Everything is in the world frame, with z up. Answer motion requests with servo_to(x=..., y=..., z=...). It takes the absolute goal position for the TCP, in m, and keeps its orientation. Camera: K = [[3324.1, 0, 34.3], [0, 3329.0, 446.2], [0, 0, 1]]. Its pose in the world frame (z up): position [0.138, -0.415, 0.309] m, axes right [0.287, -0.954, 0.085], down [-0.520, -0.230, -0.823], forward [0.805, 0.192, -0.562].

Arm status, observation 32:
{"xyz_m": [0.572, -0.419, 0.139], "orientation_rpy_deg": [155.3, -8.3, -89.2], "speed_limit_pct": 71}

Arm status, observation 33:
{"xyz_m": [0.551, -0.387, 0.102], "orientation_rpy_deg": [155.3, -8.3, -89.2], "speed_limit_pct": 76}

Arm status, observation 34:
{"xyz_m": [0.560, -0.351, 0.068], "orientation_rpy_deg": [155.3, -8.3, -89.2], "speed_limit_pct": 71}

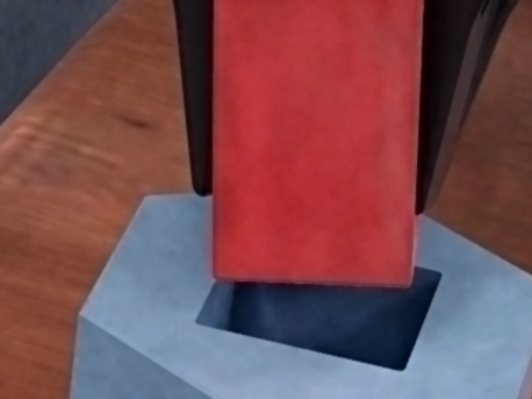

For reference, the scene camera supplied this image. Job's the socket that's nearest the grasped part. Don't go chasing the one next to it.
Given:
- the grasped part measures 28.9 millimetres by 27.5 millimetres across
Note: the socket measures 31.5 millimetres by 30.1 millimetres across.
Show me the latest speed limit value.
71%
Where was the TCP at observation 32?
[0.572, -0.419, 0.139]
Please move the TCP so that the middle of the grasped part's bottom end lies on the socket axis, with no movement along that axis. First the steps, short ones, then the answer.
Now at [0.560, -0.351, 0.068]
Move by [-0.001, -0.002, 0.000]
x: 0.560 - 0.001 = 0.559
y: -0.351 - 0.002 = -0.353
z: 0.068 + 0.000 = 0.068
Answer: servo_to(x=0.559, y=-0.353, z=0.068)
